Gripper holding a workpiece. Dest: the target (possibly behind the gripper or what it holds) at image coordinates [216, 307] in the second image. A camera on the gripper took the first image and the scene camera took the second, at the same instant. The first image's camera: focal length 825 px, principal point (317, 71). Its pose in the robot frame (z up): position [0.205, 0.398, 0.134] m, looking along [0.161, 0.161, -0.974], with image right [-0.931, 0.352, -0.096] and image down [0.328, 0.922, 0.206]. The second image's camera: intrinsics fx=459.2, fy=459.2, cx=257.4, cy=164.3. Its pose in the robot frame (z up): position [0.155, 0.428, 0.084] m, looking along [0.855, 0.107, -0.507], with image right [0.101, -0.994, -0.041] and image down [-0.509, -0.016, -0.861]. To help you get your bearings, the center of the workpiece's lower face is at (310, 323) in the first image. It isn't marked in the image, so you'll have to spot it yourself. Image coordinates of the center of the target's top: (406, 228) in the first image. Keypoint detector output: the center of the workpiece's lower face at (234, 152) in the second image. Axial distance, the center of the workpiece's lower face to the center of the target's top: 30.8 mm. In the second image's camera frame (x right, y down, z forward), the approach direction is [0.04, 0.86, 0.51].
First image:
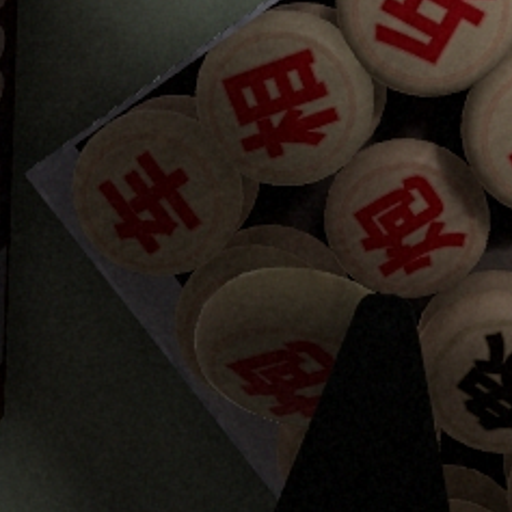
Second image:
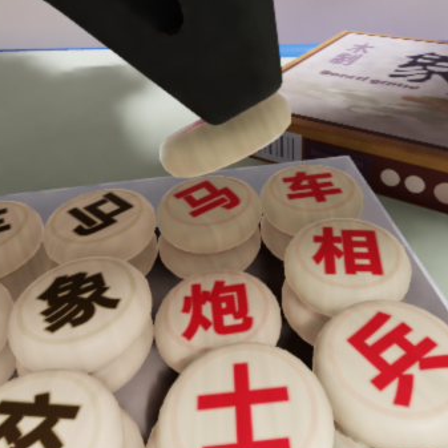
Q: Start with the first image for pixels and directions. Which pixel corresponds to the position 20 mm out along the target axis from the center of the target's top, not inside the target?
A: (407, 286)
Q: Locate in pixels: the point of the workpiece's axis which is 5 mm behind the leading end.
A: (303, 359)
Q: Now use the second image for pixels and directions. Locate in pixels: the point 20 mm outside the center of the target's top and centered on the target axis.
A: (207, 232)
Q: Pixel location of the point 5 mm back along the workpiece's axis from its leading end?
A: (223, 129)
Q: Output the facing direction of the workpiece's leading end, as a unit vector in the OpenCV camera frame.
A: [0.41, 0.89, 0.20]
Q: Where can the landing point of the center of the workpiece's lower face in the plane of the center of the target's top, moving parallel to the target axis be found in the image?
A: (243, 269)
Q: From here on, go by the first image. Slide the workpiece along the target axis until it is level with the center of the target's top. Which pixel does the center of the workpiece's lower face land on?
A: (330, 226)
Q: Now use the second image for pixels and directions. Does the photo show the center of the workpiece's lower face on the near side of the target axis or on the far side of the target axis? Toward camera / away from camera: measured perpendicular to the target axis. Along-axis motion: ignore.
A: far side
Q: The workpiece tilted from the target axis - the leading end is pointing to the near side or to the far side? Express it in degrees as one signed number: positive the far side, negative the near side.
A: -20
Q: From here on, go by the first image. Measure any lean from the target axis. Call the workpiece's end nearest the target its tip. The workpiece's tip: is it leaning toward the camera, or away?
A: toward
